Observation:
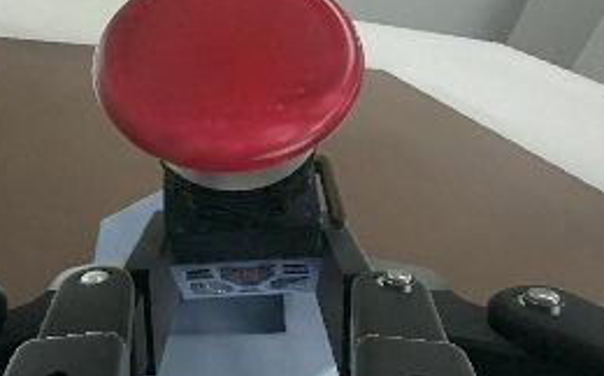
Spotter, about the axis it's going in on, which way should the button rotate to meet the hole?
Clockwise

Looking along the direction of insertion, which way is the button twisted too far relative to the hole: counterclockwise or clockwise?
counterclockwise

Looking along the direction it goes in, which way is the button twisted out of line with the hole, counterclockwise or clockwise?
It's twisted 2° counterclockwise out of line.

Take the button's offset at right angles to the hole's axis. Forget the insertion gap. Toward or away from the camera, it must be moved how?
Toward the camera

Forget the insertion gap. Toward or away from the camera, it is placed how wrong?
Too far away from the camera

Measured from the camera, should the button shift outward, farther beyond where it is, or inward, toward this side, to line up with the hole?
Inward

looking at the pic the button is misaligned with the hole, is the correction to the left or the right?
to the left

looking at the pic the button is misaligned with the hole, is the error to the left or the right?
to the right

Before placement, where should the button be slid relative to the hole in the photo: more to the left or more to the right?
It should be slid more to the left.
